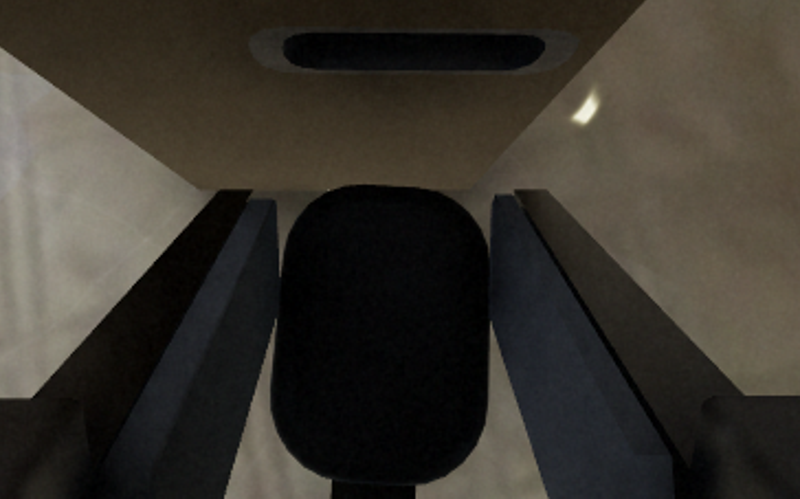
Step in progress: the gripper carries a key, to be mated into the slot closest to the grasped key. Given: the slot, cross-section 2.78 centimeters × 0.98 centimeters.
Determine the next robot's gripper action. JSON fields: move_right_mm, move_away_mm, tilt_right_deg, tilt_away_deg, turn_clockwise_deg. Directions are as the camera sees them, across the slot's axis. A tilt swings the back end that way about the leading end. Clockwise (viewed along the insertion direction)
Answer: {"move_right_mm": 2.9, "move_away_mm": -19.9, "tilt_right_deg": 4, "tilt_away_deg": -1, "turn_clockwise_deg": 3}
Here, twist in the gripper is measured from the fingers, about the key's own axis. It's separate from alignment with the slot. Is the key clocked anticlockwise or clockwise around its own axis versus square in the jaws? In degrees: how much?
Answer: Anticlockwise, 1.1°
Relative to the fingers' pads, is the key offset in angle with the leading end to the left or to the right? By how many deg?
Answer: Right, 3.7°
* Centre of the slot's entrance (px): [413, 53]
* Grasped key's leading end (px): [391, 187]
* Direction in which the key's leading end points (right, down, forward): [0.06, -0.97, 0.24]
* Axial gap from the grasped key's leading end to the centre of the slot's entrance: 10.7 mm
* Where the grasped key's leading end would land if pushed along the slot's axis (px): [390, 111]
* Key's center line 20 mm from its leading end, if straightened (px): [392, 342]
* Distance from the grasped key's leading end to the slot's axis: 20.1 mm
